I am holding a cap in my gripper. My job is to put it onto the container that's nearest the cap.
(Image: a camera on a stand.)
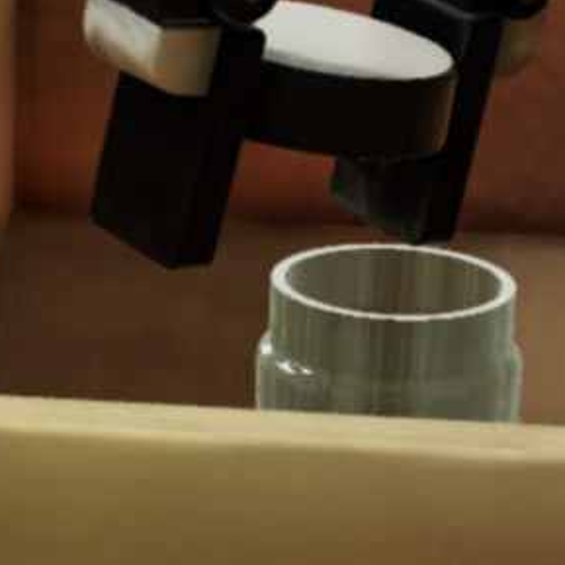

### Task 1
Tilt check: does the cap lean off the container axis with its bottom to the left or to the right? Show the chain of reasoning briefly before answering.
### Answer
Bottom at (299,114)
10 mm back along its center line: (311,50)
If it were straight, that would be at (301,49)
The difference has a component of 10.0 px to the right
At about 6.73 px/mm, that's 10.0 / 6.73 = 1.5 mm
Its rear end leans asin(1.5 / 10) = 9° that way, so its bottom points to the left
Answer: left
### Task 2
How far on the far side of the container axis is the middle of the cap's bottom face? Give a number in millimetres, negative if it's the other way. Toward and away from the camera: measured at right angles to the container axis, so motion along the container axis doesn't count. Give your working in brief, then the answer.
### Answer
Bottom at (299,114), container at (393,280)
Gap along the axis ≈ 32.7 mm
Pushed straight on, it lands at (292,321)
Its miss has a component of 45.6 px nearer to the camera
Scale that way ≈ 2.03 px/mm
Offset = 45.6 / 2.03 = 22.5 mm
Answer: -22.5
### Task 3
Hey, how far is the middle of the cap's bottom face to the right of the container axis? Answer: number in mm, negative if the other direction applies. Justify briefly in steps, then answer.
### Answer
Bottom at (299,114), container at (393,280)
Gap along the axis ≈ 32.7 mm
Pushed straight on, it lands at (292,321)
Its miss has a component of 99.4 px to the left
Scale that way ≈ 6.48 px/mm
Offset = 99.4 / 6.48 = 15.3 mm
Answer: -15.3
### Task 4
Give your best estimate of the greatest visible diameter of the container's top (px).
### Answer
246 px
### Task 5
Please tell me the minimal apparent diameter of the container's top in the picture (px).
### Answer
76 px
